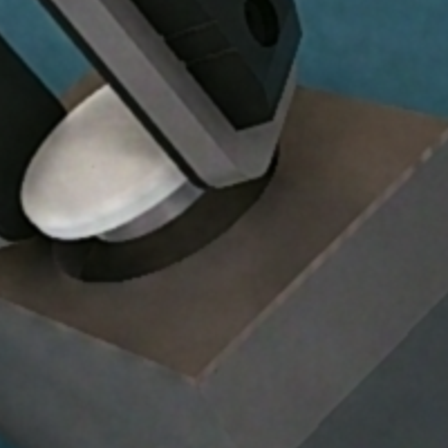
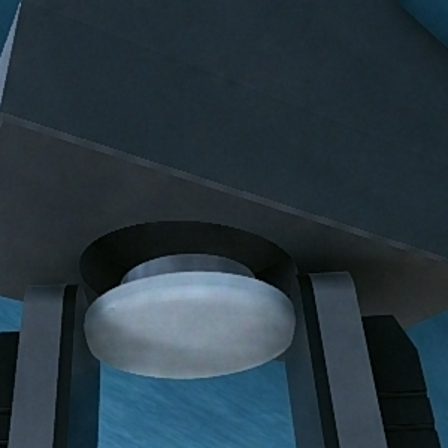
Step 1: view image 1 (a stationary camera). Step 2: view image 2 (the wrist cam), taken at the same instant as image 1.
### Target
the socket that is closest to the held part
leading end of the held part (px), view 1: (157, 184)
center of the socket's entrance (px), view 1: (164, 195)
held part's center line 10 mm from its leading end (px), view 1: (111, 124)
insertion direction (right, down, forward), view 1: [0.45, 0.73, 0.52]
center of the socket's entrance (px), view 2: (187, 277)
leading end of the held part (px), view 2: (187, 287)
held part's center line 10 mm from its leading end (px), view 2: (190, 353)
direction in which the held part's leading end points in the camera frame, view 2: [-0.03, -0.90, 0.44]
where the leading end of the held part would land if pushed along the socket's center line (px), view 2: (188, 277)
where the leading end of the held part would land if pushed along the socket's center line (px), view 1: (163, 195)

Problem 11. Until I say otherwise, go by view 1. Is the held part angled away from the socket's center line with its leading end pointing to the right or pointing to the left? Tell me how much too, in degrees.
5° right

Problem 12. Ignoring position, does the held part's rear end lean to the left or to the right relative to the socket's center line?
left

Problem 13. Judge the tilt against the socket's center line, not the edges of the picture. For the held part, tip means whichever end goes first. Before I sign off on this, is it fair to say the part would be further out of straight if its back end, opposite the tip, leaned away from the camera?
Yes

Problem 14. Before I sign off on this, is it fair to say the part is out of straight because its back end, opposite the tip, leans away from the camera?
Yes

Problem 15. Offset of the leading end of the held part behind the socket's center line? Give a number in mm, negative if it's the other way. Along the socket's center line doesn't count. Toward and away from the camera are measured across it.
0

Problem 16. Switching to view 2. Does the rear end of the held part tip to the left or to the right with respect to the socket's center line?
right

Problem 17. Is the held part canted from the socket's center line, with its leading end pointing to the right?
no
